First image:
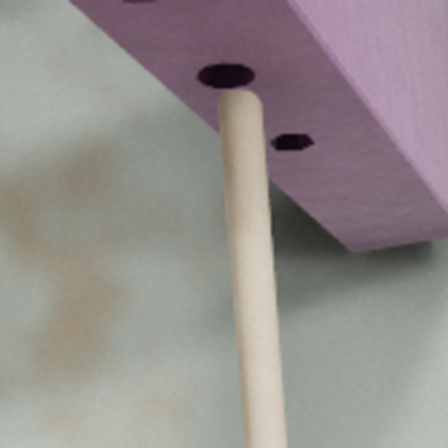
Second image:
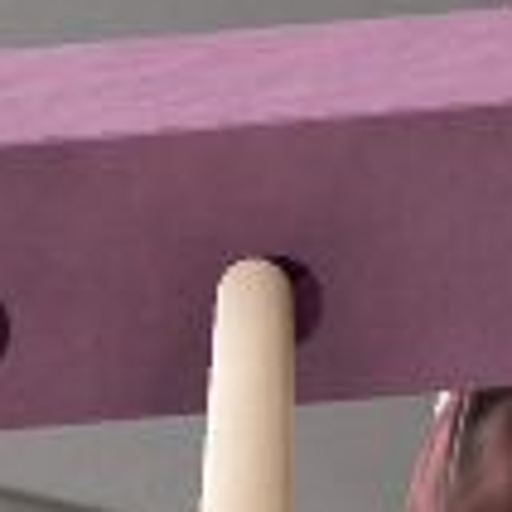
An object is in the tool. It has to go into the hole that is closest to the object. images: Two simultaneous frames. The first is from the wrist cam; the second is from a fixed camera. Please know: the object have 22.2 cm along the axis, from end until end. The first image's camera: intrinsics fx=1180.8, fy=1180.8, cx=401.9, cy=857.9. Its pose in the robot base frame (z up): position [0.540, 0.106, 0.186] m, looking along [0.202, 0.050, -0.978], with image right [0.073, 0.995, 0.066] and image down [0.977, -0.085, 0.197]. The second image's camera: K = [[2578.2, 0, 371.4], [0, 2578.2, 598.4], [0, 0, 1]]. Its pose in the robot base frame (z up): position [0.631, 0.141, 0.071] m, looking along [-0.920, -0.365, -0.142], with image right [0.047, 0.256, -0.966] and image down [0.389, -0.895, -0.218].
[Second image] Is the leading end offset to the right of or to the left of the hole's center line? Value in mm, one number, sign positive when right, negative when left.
-1.2
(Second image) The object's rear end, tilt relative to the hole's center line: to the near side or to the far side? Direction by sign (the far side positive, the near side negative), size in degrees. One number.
-0.5
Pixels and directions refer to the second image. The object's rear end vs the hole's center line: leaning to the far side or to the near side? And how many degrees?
Near side, 0.5°
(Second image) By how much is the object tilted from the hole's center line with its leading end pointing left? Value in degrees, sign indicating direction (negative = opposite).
-0.6
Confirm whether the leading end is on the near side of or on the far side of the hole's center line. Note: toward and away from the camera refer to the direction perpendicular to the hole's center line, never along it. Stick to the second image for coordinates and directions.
Near side
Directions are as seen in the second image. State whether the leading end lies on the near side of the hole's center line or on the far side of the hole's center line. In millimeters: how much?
Near side, 1.4 mm
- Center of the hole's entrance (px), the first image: [226, 76]
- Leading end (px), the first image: [238, 97]
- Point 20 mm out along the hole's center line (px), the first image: [246, 299]
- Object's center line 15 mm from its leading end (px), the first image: [255, 266]
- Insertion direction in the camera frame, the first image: [-0.07, -0.98, -0.20]
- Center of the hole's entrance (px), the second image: [275, 303]
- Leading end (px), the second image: [255, 292]
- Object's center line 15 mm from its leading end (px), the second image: [253, 372]
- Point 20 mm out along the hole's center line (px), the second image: [281, 417]
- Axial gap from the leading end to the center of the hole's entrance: 2.5 mm
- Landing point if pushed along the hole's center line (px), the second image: [254, 280]
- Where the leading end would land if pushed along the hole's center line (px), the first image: [236, 68]
